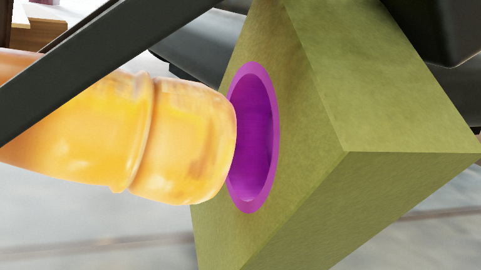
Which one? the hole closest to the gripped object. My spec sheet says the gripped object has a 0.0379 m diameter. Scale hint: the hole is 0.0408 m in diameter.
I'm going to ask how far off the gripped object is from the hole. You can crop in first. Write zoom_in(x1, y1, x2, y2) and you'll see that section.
zoom_in(50, 0, 320, 270)
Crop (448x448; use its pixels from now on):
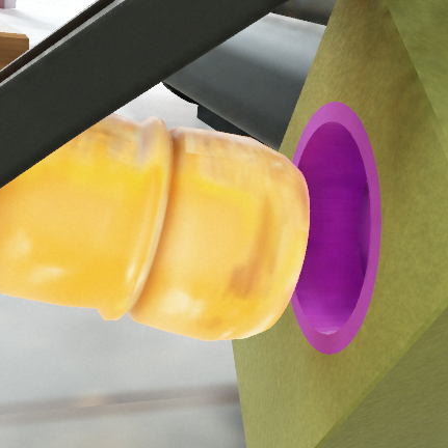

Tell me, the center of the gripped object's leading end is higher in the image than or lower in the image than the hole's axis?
Lower

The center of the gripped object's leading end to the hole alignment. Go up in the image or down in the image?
Up

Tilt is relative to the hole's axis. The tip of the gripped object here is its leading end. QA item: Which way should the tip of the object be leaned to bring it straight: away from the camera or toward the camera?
The tip should be leaned 3° toward the camera.

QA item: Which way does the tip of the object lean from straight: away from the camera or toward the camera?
The tip leans 3° away from the camera.

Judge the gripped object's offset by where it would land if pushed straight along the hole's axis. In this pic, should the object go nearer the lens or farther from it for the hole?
Nearer

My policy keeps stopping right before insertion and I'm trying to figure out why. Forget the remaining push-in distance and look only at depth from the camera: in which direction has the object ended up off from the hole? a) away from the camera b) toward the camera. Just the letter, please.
a

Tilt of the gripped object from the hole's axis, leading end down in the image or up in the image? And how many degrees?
11° down

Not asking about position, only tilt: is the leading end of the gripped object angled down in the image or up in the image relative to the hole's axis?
Down
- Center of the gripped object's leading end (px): (277, 249)
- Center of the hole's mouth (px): (323, 227)
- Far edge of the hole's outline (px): (288, 228)
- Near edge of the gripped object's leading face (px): (312, 252)
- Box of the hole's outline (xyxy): [288, 121, 370, 333]
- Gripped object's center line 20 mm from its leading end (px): (175, 227)
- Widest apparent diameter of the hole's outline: 213 px
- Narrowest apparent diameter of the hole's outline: 81 px
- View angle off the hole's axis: 68°
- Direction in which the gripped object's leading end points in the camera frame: [0.89, 0.21, 0.41]

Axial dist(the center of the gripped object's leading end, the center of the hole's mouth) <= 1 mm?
No
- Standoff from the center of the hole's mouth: 8.6 mm
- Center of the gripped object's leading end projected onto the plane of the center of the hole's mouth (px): (319, 249)
